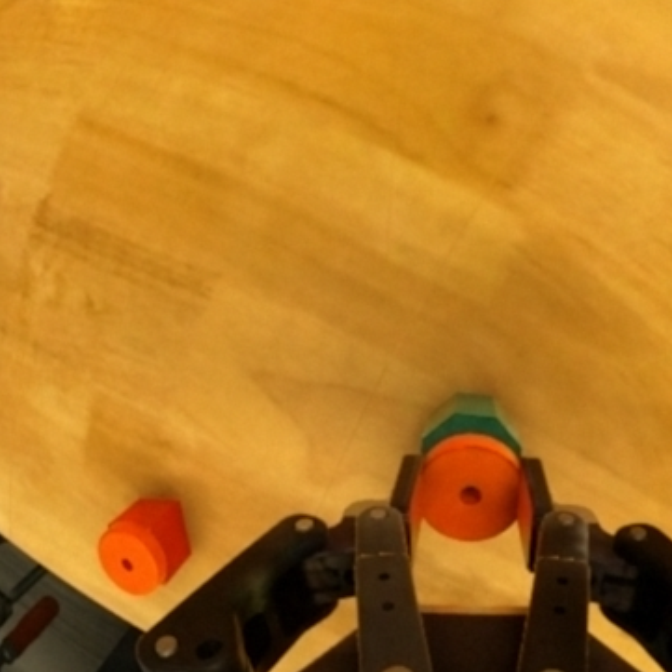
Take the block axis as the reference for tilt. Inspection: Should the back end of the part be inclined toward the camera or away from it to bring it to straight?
The back end should be inclined 5° toward the camera.
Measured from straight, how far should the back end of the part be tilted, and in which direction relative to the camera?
5°, toward the camera
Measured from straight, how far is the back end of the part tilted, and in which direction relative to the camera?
5°, away from the camera
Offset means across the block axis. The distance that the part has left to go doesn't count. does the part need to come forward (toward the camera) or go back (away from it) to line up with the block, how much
forward, 2.5 mm
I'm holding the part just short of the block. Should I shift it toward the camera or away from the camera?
I should shift it toward the camera.
